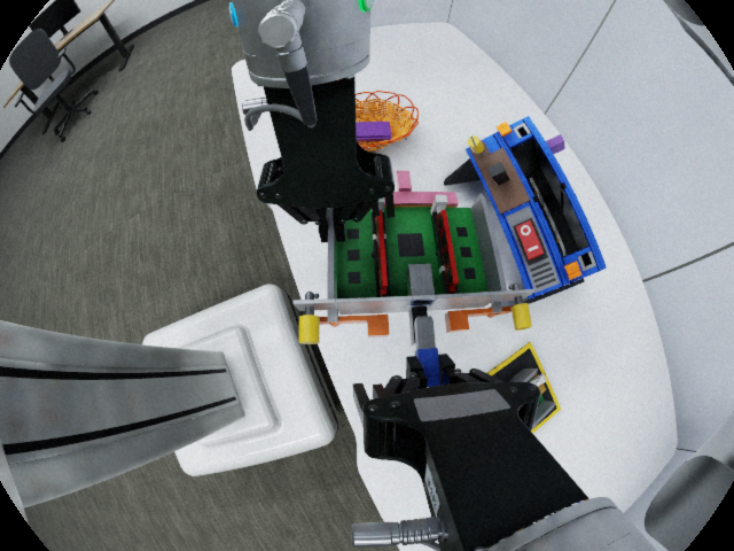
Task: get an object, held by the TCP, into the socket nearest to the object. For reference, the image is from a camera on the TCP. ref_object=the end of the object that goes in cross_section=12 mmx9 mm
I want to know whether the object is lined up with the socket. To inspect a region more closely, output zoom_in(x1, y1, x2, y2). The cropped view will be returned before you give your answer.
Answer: zoom_in(350, 270, 470, 390)
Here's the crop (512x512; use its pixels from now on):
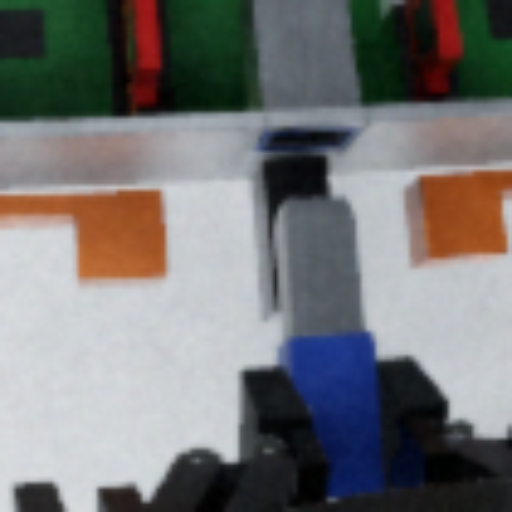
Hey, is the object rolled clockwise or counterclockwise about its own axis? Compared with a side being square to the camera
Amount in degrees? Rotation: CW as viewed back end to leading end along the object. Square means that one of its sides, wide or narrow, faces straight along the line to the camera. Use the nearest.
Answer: Hard to tell from this view: probably between 17° clockwise and 15° counterclockwise. I'd look again from closer, or from another side.
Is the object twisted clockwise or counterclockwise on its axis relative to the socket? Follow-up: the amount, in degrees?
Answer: Unclear from this view: somewhere between 6° clockwise and 26° counterclockwise. I'd look again from closer, or from another side.
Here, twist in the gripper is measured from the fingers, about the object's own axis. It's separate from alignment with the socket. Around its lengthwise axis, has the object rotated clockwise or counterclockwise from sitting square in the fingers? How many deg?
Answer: Can't tell exactly from this view: somewhere between 21° clockwise and 11° counterclockwise. I'd look again from closer, or from another side.
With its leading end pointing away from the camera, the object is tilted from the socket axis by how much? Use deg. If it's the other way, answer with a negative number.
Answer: +1
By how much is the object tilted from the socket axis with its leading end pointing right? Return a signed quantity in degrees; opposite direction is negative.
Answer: 0
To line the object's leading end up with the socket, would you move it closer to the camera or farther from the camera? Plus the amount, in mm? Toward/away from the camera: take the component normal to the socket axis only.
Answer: Unclear from this view: somewhere between 0.0 mm and 14.0 mm farther. A closer look or another angle would help.
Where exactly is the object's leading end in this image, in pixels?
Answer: (312, 202)
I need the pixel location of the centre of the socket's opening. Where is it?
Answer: (307, 140)
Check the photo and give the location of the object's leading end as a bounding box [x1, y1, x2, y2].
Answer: [275, 195, 349, 209]
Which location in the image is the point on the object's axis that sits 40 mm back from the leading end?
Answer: (331, 442)
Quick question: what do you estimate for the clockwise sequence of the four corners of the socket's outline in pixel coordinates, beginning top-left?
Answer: (274, 134), (350, 131), (337, 146), (265, 149)
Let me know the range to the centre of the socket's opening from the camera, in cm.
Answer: 21.4 cm
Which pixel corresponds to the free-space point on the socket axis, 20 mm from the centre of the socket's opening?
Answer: (317, 255)
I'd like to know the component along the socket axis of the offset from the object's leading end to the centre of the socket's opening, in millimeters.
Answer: 11.7 mm
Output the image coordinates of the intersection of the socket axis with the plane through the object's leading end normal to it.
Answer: (313, 207)
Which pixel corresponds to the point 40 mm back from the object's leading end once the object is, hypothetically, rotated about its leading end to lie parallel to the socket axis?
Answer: (330, 442)
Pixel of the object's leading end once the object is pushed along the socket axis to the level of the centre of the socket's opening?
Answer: (306, 134)
